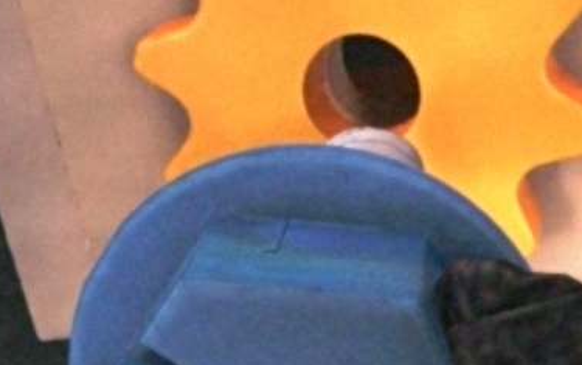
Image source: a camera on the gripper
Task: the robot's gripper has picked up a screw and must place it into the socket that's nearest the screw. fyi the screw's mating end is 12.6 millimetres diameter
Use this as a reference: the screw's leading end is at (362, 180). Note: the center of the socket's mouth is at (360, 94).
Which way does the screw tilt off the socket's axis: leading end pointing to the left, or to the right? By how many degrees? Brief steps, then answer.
Leading end at (362, 180)
30 mm back along its center line: (331, 293)
If it were straight, that would be at (289, 301)
The difference has a component of 41.0 px to the right
At about 12.0 px/mm, that's 41.0 / 12.0 = 3.4 mm
Its back end leans asin(3.4 / 30) = 7° that way, so its leading end points to the left
Final answer: 7° left
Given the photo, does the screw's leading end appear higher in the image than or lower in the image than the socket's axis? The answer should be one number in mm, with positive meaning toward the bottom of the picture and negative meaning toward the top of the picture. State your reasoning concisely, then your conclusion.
Leading end at (362, 180), socket at (360, 94)
Gap along the axis ≈ 17.4 mm
Pushed straight in, it lands at (393, 129)
Its miss has a component of 33.1 px toward the bottom of the picture
Scale that way ≈ 8.62 px/mm
Offset = 33.1 / 8.62 = 3.8 mm
Final answer: +3.8
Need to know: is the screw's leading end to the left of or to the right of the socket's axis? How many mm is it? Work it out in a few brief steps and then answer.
Leading end at (362, 180), socket at (360, 94)
Gap along the axis ≈ 17.4 mm
Pushed straight in, it lands at (393, 129)
Its miss has a component of 33.6 px to the right
Scale that way ≈ 8.77 px/mm
Offset = 33.6 / 8.77 = 3.8 mm
Final answer: 3.8 mm right
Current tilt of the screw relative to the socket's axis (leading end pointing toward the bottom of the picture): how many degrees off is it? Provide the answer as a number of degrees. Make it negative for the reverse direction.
+2
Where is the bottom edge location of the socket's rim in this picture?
(359, 151)
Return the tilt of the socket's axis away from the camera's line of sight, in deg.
19
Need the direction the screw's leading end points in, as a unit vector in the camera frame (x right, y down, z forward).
[0.14, -0.40, 0.91]
